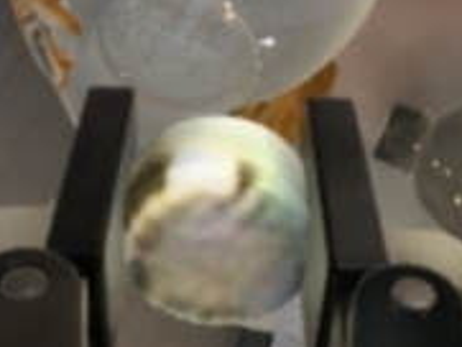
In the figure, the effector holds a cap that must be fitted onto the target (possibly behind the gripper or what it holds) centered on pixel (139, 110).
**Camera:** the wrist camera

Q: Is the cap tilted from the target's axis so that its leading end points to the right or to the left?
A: left
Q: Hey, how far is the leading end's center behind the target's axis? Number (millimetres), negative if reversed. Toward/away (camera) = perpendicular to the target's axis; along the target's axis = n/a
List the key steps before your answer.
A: Leading end at (218, 198), target at (139, 110)
Gap along the axis ≈ 7.7 mm
Pushed straight on, it lands at (231, 160)
Its miss has a component of 11.1 px away from the viewer
Scale that way ≈ 4.24 px/mm
Offset = 11.1 / 4.24 = 2.6 mm
So: 2.6
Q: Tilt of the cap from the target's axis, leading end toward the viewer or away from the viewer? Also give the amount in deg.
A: away, 23°
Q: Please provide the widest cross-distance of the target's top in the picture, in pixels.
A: 160 px
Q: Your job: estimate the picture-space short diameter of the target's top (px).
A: 103 px
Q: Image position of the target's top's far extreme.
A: (124, 156)
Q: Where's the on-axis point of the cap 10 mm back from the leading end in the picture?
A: (216, 238)
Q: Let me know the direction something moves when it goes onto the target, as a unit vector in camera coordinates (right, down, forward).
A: [0.23, -0.66, 0.71]
